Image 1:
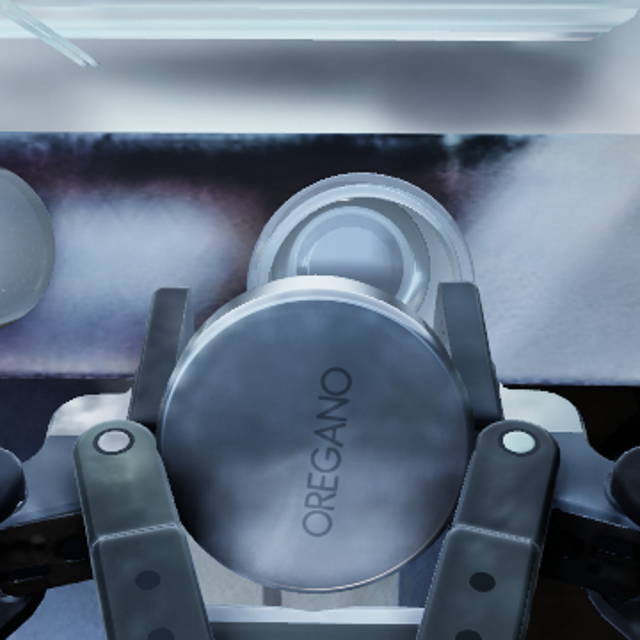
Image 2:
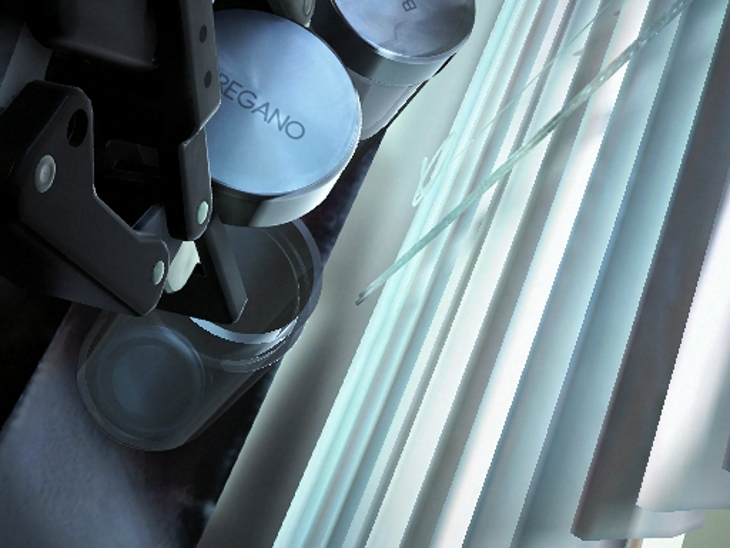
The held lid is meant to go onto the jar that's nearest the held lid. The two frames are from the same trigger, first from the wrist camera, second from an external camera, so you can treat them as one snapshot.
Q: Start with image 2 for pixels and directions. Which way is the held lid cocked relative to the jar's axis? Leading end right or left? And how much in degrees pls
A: 4.8° right
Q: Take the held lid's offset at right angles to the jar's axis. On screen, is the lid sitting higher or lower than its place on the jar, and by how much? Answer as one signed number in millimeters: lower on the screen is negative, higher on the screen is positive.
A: +13.8 mm
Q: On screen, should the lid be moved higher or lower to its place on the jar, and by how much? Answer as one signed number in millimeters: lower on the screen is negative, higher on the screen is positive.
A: -13.8 mm
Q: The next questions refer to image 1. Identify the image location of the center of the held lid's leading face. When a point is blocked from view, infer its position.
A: [314, 422]
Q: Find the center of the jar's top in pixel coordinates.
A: [363, 295]
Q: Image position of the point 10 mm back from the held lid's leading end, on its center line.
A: [314, 441]
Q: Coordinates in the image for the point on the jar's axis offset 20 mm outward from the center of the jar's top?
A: [368, 305]
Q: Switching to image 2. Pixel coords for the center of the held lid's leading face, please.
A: [240, 132]
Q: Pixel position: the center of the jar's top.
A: [244, 263]
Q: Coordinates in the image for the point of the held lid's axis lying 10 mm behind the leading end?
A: [252, 107]
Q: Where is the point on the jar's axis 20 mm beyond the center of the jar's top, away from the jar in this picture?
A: [272, 228]
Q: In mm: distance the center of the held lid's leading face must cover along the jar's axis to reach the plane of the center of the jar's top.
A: 33.9 mm
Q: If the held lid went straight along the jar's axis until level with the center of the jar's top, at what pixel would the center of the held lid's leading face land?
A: [196, 200]
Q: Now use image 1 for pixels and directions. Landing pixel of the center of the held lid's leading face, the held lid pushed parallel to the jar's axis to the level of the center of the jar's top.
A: [314, 387]
